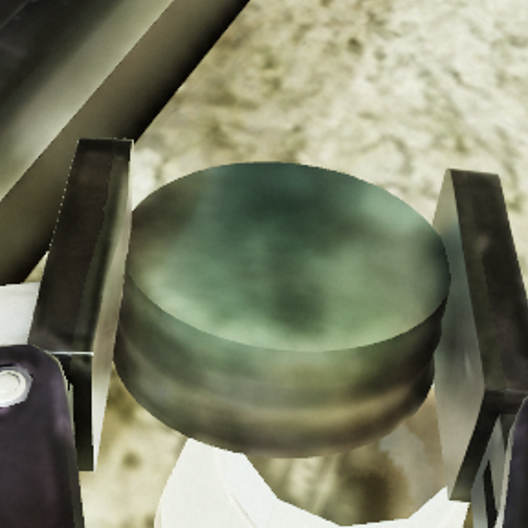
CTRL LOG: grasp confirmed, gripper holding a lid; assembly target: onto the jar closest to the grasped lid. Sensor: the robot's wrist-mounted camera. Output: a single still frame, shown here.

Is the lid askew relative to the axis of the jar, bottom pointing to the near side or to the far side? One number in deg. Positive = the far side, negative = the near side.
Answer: -24
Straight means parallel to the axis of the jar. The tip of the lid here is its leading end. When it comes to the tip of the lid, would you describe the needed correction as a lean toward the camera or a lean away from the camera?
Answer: Away
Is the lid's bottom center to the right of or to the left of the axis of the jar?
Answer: Left
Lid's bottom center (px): (273, 338)
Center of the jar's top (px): (349, 400)
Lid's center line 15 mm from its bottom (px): (284, 244)
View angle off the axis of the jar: 26°
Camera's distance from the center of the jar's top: 16.2 cm
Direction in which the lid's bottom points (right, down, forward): [-0.09, 0.92, 0.38]
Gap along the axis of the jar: 16.8 mm
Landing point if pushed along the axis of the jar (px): (265, 393)
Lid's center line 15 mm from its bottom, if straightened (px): (282, 280)
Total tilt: 25°
